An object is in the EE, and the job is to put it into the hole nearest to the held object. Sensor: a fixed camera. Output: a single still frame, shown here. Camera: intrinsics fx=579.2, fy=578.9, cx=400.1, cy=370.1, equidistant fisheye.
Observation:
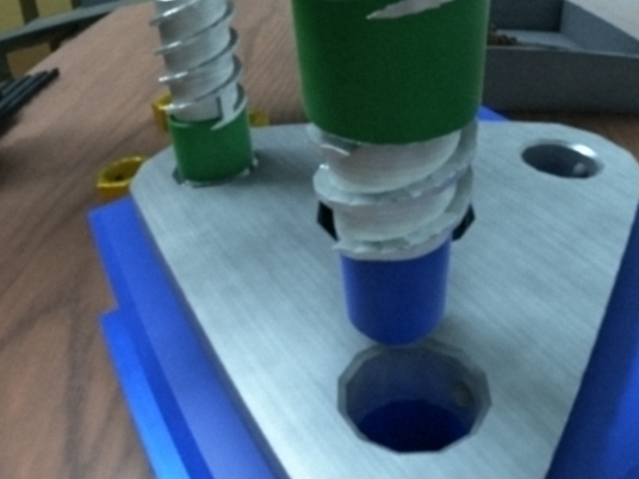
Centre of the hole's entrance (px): [413, 391]
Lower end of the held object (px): [396, 315]
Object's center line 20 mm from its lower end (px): [394, 221]
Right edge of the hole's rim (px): [487, 392]
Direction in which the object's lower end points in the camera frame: [0.01, 0.56, 0.83]
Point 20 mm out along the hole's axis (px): [417, 289]
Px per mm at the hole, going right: 6.6
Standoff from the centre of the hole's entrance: 4.3 mm
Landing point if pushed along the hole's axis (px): [396, 334]
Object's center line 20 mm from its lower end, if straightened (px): [396, 209]
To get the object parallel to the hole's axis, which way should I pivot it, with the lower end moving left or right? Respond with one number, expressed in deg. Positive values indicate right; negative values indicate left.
-1
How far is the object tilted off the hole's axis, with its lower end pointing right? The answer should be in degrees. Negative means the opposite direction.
1
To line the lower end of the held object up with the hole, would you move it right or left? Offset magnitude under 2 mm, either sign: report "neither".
Right
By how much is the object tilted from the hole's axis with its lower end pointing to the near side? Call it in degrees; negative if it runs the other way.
-8
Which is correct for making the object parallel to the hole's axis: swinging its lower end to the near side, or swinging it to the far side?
Near side
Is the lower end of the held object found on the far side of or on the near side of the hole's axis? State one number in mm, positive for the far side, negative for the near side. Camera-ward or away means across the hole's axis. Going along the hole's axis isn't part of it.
12.3
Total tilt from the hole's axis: 8°
